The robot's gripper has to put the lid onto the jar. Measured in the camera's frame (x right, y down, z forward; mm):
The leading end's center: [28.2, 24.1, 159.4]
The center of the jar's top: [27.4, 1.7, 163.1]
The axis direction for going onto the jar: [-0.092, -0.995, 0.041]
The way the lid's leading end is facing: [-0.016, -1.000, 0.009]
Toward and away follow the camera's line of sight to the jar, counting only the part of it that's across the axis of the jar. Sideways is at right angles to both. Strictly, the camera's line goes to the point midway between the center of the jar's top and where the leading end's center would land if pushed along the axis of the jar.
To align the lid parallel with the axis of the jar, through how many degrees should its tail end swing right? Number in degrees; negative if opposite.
5

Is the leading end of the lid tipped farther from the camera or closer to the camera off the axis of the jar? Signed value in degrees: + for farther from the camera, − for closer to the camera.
-1

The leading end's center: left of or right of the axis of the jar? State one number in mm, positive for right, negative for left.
-0.7

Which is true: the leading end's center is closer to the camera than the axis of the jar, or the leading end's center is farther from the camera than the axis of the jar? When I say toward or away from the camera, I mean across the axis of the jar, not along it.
closer
